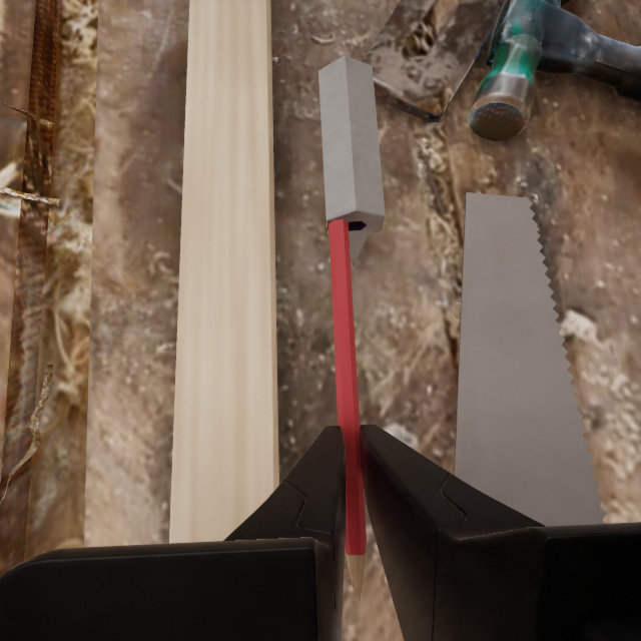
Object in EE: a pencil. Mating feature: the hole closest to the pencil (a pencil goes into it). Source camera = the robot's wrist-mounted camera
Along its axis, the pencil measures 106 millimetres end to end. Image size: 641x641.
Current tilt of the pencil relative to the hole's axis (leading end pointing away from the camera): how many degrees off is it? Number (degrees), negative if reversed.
1
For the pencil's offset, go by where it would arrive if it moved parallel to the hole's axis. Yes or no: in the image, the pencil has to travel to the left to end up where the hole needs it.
No
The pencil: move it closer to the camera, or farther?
Farther
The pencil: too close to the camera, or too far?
Too close
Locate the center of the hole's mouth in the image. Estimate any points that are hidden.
(355, 226)
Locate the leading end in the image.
(338, 223)
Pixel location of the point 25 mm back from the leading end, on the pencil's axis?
(342, 301)
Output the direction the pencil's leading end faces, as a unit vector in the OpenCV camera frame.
[-0.04, -0.97, 0.23]
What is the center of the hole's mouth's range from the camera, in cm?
13.6 cm
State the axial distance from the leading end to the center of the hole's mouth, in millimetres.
2.5
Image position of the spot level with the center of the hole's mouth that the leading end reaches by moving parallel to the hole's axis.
(337, 216)
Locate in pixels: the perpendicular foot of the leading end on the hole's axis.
(355, 233)
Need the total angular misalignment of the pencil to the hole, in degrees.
1
